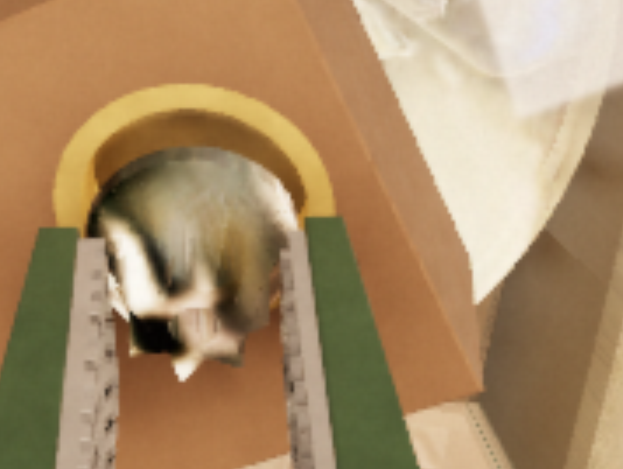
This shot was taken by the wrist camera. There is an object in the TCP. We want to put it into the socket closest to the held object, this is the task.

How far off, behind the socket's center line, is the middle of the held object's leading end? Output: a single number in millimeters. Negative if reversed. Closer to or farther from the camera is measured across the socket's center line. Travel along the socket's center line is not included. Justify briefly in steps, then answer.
Leading end at (192, 235), socket at (194, 211)
Gap along the axis ≈ 3.2 mm
Pushed straight in, it lands at (195, 222)
Its miss has a component of 10.7 px away from the viewer
Scale that way ≈ 6.6 px/mm
Offset = 10.7 / 6.6 = 1.6 mm
Final answer: +1.6

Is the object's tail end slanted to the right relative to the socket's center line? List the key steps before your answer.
Leading end at (192, 235)
10 mm back along its center line: (193, 284)
If it were straight, that would be at (184, 279)
The difference has a component of 10.3 px to the right
At about 8.25 px/mm, that's 10.3 / 8.25 = 1.2 mm
Its tail end leans asin(1.2 / 10) = 7° that way, so its leading end points to the left
Final answer: Yes

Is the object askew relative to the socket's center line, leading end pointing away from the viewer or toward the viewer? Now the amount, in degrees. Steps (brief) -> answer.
Leading end at (192, 235)
10 mm back along its center line: (193, 284)
If it were straight, that would be at (184, 279)
The difference has a component of 3.7 px away from the viewer
At about 6.77 px/mm, that's 3.7 / 6.77 = 0.5 mm
Its tail end leans asin(0.5 / 10) = 3° that way, so its leading end points toward the viewer
Final answer: Toward, 3°
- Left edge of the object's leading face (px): (85, 222)
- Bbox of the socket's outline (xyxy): [80, 109, 307, 304]
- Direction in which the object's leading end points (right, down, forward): [-0.08, -0.62, 0.78]
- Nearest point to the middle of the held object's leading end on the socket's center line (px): (191, 224)
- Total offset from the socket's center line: 1.7 mm
